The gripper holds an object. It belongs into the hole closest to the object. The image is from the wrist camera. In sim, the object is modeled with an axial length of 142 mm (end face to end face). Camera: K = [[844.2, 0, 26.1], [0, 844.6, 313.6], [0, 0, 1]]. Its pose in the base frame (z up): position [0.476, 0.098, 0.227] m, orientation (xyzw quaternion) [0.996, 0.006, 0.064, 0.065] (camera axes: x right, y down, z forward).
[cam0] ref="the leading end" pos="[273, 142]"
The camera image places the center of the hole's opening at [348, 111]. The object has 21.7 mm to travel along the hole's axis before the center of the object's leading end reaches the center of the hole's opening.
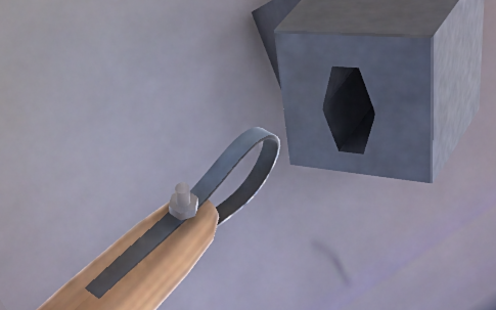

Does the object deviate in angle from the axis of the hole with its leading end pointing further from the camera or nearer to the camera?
nearer
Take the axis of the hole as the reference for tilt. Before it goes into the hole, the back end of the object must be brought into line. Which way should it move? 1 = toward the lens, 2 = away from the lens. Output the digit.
1
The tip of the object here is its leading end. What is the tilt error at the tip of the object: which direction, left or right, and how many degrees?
Right, 7°
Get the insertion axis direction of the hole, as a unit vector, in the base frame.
[0.64, 0.61, -0.47]
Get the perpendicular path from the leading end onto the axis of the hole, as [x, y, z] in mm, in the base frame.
[7.1, -5.0, 3.4]
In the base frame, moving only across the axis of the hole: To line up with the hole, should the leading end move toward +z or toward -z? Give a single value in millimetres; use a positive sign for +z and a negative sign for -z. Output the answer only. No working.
3.4
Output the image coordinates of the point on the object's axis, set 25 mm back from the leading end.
[200, 212]
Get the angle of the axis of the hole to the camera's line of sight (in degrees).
39
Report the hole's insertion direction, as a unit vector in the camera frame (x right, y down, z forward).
[0.59, -0.66, 0.47]
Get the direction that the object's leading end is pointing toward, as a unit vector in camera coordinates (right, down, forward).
[0.71, -0.67, 0.23]
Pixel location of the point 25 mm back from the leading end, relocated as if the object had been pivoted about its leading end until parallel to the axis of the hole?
[219, 208]
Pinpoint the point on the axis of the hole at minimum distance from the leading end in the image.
[308, 164]
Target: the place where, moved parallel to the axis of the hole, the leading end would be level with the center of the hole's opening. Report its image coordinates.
[314, 90]
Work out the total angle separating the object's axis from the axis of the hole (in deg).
15
